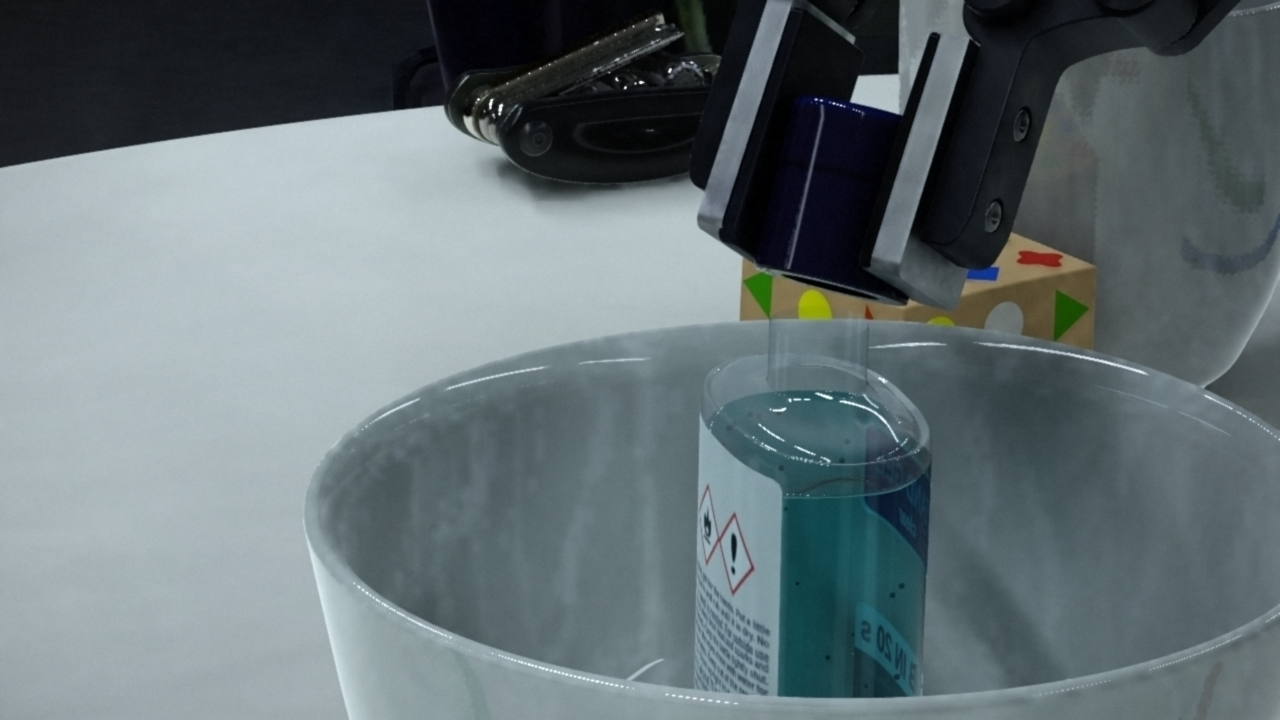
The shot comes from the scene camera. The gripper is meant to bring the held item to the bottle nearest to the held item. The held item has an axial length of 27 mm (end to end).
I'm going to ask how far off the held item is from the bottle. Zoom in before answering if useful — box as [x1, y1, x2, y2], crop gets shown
[500, 0, 1010, 510]
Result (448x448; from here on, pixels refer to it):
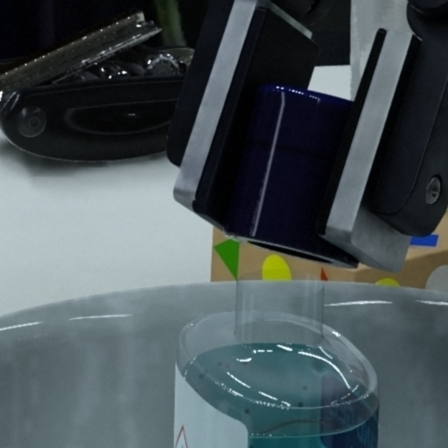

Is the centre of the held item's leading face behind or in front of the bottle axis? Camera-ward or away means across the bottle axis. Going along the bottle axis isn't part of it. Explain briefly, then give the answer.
Lower end at [289, 252], bottle at [277, 334]
Gap along the axis ≈ 14.4 mm
Pushed straight on, it lands at [287, 331]
Its miss has a component of 3.3 px away from the viewer
Scale that way ≈ 1.98 px/mm
Offset = 3.3 / 1.98 = 1.7 mm
Answer: behind

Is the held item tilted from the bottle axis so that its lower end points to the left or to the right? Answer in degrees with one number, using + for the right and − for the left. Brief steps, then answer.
Lower end at [289, 252]
20 mm back along its center line: [318, 139]
If it were straight, that would be at [293, 139]
The difference has a component of 25.7 px to the right
At about 5.89 px/mm, that's 25.7 / 5.89 = 4.4 mm
Its top leans asin(4.4 / 20) = 13° that way, so its lower end points to the left
Answer: -13

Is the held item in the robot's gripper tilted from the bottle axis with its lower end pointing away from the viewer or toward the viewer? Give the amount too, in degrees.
22° toward
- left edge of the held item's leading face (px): [222, 235]
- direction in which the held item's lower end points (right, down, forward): [-0.25, 0.97, -0.03]
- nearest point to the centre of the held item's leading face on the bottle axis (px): [279, 254]
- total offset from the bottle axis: 2.4 mm
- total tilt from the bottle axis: 25°
